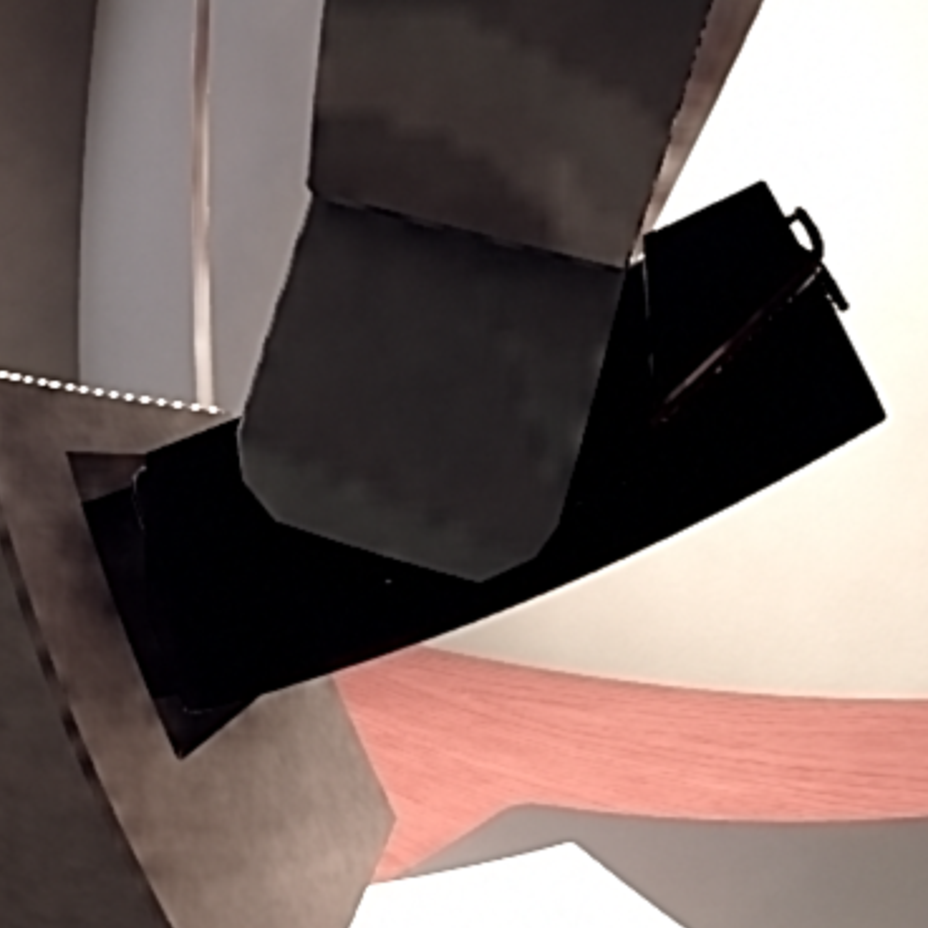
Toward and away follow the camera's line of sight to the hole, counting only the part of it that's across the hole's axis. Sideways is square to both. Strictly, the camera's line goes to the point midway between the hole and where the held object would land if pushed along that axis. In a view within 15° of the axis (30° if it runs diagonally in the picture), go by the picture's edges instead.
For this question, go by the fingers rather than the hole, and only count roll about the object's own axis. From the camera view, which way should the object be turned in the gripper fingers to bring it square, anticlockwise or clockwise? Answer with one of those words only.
anticlockwise
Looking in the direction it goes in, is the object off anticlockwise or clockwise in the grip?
clockwise
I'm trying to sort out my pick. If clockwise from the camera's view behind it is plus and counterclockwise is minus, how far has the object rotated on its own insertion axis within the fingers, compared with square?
2°
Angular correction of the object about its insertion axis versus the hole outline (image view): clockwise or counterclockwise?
counterclockwise
